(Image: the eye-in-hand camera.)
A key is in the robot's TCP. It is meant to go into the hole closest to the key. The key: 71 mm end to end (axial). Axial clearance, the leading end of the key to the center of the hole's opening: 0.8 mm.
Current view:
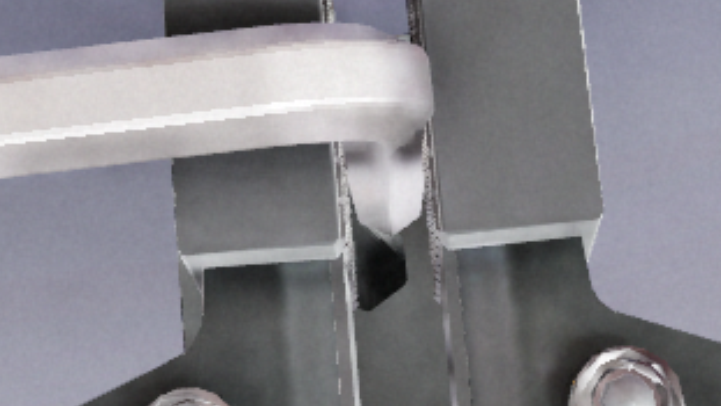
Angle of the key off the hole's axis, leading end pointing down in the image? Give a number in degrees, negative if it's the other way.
-8

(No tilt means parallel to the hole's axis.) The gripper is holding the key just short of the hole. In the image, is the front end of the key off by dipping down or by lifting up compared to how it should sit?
up

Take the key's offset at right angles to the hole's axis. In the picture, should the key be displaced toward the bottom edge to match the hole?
Yes

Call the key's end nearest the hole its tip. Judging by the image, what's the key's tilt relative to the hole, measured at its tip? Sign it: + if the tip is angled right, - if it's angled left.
-11°

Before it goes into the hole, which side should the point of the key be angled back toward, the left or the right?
It should be angled back toward the right.

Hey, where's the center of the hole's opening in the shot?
(363, 265)

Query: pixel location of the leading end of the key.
(387, 201)

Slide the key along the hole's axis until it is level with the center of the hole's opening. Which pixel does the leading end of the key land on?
(389, 203)

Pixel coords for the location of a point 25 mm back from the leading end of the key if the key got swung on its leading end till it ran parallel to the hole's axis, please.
(309, 121)
